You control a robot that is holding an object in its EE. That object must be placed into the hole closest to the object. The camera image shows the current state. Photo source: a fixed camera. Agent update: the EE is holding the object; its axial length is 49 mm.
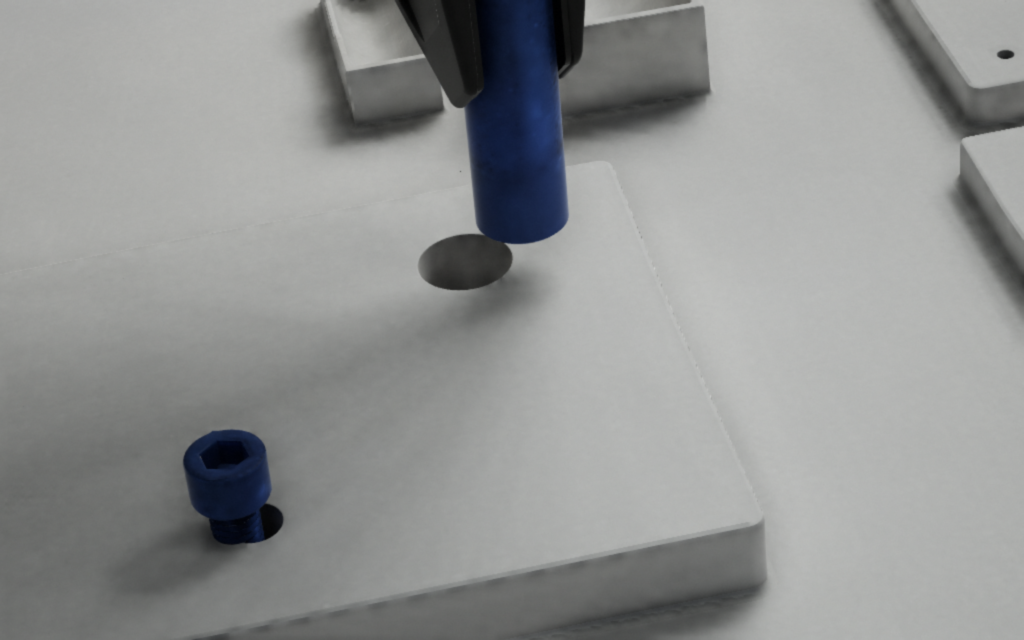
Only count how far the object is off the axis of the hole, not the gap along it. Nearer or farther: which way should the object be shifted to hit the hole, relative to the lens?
Farther

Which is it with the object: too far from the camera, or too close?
Too close to the camera, 3.8 mm.

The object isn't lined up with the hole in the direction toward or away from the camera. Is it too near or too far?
Too near

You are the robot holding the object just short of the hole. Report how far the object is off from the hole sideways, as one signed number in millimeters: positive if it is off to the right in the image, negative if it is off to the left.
+10.7 mm
